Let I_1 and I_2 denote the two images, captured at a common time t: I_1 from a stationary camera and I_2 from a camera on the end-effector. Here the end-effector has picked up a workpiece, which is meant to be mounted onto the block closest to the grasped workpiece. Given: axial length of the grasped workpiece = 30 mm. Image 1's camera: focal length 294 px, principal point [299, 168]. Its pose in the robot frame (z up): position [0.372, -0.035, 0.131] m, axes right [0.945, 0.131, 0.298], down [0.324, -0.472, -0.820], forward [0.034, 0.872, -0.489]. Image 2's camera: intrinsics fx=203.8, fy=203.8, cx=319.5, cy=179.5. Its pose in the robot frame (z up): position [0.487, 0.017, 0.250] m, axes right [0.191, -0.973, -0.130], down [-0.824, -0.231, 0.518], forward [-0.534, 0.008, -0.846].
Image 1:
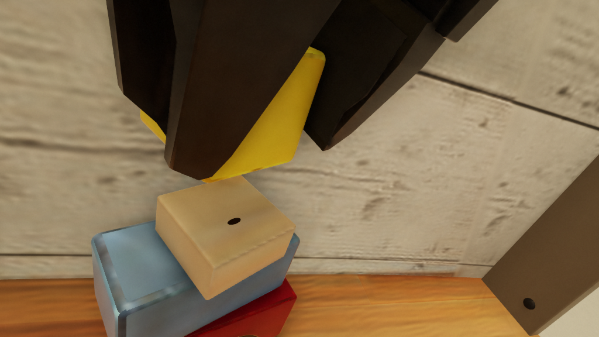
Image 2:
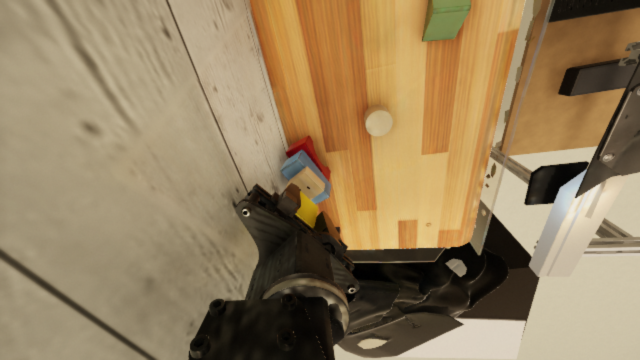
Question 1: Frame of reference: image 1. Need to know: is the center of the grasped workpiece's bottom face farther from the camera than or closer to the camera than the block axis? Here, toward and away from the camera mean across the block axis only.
Farther

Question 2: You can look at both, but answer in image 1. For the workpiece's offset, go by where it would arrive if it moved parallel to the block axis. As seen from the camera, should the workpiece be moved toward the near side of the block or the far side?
near
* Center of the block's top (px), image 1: [230, 210]
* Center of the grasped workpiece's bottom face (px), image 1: [219, 143]
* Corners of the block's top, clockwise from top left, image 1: [155, 194], [240, 172], [298, 225], [213, 268]
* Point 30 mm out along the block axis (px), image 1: [252, 119]
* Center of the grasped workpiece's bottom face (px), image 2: [299, 205]
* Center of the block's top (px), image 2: [304, 188]
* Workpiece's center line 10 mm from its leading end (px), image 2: [296, 211]
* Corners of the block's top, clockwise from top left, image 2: [285, 186], [304, 171], [324, 190], [305, 204]
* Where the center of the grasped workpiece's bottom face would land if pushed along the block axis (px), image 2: [302, 193]
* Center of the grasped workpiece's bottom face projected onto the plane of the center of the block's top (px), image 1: [208, 201]

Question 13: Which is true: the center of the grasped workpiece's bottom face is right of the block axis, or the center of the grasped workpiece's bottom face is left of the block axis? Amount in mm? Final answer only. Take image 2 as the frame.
0.1 mm left
